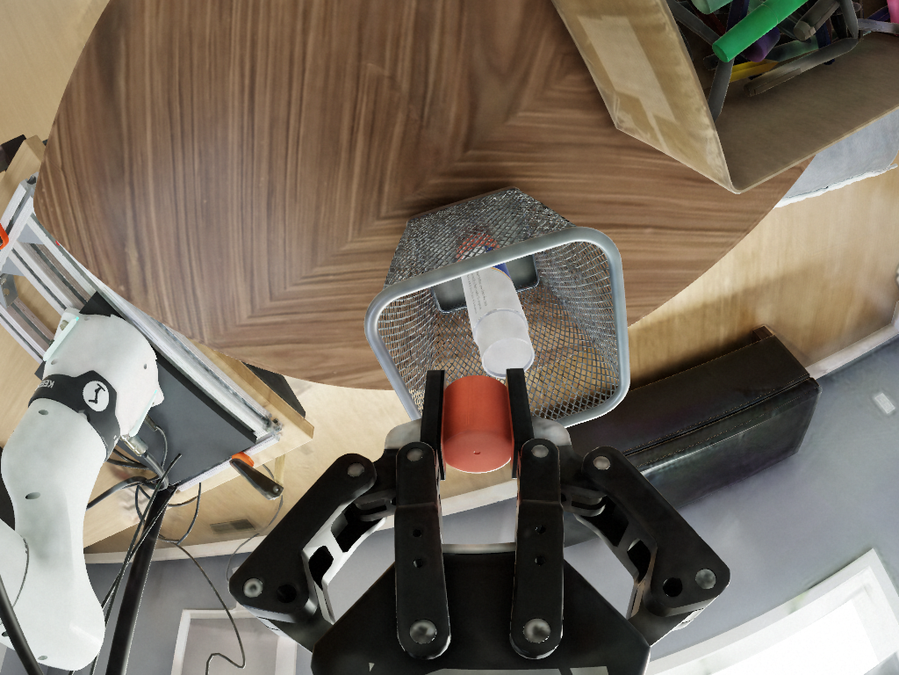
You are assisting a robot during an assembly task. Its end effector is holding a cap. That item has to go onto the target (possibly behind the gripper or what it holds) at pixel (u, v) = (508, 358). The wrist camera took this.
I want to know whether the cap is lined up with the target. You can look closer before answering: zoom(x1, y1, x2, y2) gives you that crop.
zoom(330, 260, 560, 490)
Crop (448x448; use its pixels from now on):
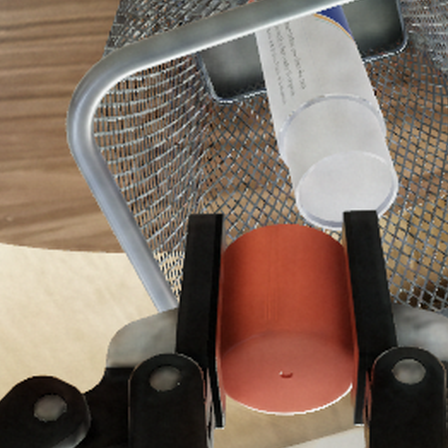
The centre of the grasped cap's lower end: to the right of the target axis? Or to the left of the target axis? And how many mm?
16 mm left
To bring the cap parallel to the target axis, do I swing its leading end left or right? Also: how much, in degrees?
6° left
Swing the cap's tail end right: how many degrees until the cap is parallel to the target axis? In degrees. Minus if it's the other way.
+6
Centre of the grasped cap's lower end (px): (285, 271)
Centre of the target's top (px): (347, 192)
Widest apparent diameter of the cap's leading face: 133 px
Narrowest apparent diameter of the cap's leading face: 92 px
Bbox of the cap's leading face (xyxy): [218, 223, 351, 315]
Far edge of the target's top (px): (354, 229)
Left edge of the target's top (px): (295, 204)
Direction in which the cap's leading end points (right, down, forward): [0.03, -0.62, 0.79]
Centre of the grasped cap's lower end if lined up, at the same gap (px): (366, 262)
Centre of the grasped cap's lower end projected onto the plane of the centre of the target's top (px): (272, 200)
